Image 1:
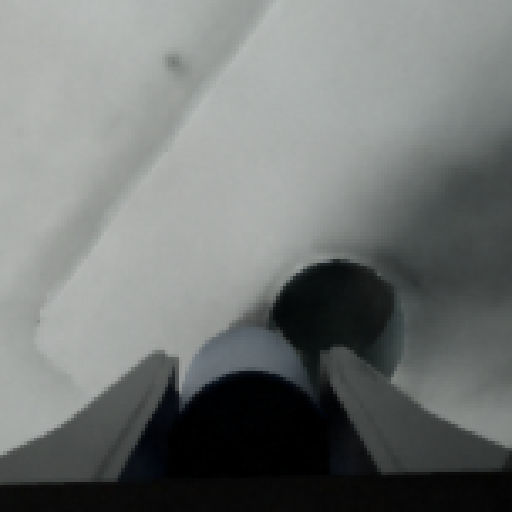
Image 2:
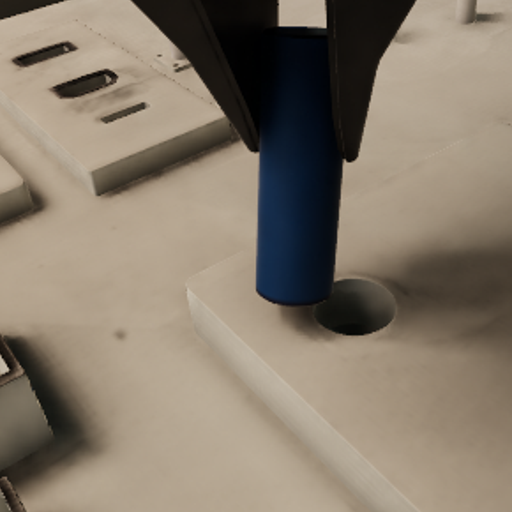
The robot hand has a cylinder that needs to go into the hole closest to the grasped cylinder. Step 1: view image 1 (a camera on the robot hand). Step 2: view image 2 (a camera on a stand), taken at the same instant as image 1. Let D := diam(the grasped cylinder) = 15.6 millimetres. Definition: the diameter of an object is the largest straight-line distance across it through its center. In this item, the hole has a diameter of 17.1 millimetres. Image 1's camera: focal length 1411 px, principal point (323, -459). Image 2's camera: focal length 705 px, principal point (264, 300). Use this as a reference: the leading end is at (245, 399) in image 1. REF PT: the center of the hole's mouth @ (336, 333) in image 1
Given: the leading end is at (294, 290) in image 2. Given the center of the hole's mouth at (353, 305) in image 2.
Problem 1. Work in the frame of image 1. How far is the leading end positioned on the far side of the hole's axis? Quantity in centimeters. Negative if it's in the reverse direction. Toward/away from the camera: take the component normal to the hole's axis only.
+0.4
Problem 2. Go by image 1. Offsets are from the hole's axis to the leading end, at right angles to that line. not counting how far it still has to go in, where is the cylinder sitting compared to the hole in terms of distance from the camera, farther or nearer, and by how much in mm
farther, 4 mm
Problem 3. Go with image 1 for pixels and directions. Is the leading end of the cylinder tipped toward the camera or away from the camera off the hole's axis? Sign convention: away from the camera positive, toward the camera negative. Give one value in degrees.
+17
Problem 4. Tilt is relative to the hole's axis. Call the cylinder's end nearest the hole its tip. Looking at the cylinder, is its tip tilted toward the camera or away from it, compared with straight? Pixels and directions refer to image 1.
away
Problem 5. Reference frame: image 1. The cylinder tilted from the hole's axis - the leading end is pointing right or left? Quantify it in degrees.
left, 2°
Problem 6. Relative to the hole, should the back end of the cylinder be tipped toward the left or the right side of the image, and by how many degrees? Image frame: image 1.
Toward the left side, 2 degrees
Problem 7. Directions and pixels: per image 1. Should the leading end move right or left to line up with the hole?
right
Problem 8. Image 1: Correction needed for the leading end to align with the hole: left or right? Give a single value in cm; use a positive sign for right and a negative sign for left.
+1.1
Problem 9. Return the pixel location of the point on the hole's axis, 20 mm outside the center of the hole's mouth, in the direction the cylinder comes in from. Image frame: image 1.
(345, 408)
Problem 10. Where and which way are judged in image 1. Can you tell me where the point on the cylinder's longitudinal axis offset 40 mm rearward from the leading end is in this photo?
(248, 454)
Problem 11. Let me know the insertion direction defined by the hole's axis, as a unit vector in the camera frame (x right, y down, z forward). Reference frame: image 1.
[-0.04, 0.14, 0.99]
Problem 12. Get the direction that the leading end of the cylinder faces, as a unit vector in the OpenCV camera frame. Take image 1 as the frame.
[-0.06, 0.42, 0.91]
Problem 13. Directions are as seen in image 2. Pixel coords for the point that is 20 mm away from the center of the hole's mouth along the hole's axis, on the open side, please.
(354, 227)
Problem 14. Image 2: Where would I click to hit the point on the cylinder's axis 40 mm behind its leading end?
(305, 85)
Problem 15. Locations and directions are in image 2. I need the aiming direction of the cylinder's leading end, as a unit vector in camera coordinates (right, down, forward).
[-0.03, 0.90, 0.44]
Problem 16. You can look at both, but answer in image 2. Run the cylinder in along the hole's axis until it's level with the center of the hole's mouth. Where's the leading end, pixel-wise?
(295, 313)
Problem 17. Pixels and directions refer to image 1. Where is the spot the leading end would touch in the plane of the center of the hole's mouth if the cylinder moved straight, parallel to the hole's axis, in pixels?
(246, 375)
